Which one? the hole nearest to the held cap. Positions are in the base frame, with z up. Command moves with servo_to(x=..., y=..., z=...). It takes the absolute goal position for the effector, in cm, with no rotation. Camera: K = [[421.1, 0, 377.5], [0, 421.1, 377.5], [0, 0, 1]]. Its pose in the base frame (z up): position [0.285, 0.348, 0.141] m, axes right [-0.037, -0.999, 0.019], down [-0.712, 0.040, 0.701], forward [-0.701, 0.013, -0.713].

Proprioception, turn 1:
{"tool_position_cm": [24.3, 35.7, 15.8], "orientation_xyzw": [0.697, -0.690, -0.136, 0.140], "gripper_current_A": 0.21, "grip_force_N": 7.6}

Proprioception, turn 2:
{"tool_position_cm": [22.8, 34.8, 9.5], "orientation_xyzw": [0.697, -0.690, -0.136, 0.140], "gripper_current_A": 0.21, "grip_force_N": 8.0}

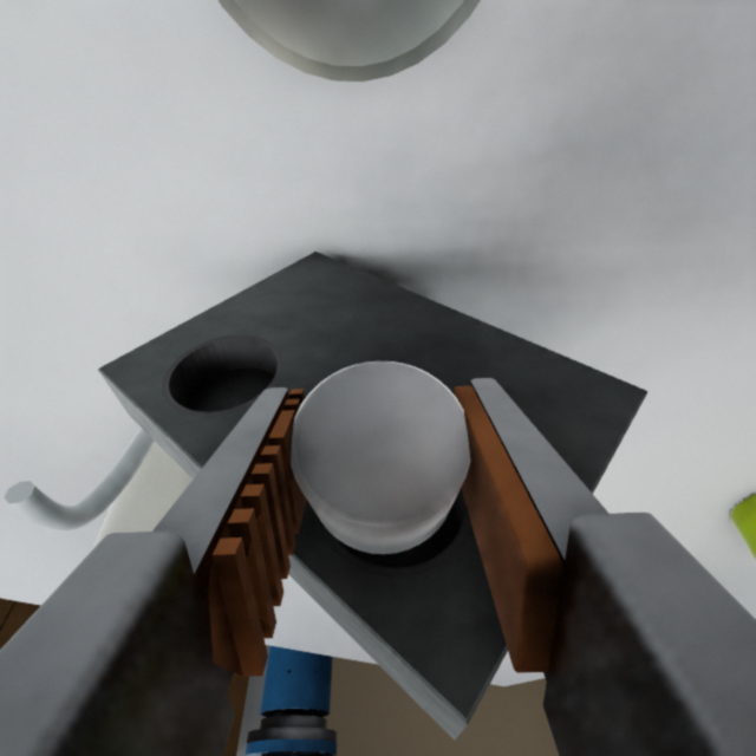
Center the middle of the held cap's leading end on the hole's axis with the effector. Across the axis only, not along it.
servo_to(x=22.8, y=34.6, z=9.4)

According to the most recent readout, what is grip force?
8.0 N
